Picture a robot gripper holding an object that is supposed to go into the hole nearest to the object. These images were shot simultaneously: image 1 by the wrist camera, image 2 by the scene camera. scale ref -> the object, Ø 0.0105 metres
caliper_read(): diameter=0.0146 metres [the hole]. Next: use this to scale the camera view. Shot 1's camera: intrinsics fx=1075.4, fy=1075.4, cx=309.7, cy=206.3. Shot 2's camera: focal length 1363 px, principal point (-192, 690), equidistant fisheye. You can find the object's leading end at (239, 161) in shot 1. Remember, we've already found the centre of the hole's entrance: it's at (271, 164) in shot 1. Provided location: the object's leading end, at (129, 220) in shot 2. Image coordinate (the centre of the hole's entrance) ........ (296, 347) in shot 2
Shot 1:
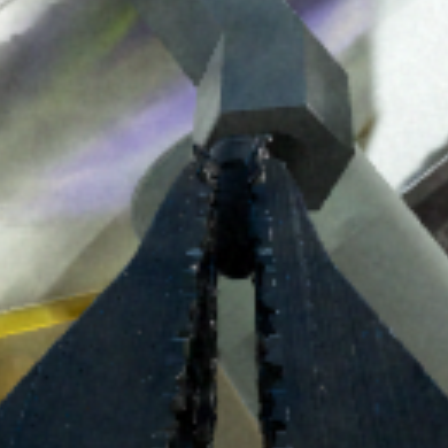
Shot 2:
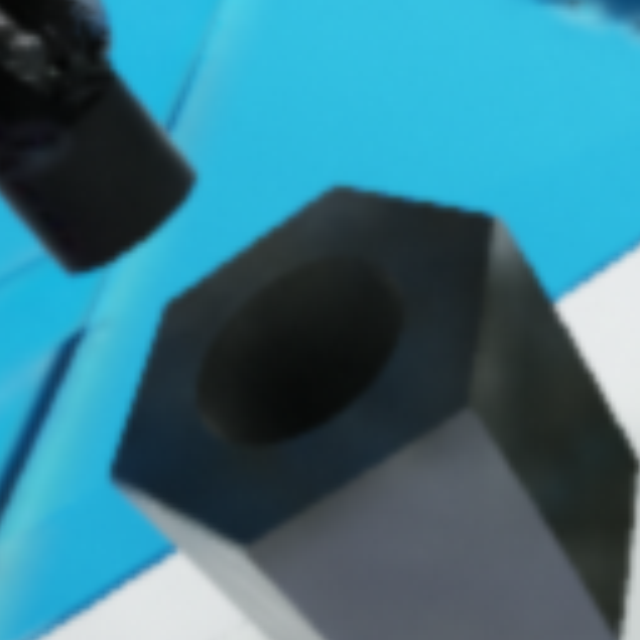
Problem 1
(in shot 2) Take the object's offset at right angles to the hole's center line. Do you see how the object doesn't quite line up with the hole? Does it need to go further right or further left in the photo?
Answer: It needs to go further right.
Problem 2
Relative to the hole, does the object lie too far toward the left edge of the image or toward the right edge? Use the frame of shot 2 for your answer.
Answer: It lies too far toward the left edge.
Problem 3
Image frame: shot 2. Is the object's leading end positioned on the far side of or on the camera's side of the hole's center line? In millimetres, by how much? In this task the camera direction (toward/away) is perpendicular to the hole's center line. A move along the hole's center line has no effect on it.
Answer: far side, 9.3 mm
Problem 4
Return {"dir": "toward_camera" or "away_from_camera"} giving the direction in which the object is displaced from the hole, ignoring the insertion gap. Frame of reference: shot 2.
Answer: {"dir": "away_from_camera"}
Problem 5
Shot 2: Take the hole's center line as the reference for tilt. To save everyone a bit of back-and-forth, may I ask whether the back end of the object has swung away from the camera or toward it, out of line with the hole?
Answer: Away
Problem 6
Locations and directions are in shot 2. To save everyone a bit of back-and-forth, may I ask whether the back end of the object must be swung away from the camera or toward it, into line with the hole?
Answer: Toward
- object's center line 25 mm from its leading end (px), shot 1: (236, 249)
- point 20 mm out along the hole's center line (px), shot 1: (271, 245)
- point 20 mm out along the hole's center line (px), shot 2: (90, 109)
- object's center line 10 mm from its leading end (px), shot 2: (26, 98)
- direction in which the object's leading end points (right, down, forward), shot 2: [0.68, 0.62, 0.39]
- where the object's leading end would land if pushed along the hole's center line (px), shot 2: (209, 310)
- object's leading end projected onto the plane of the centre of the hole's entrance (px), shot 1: (240, 128)
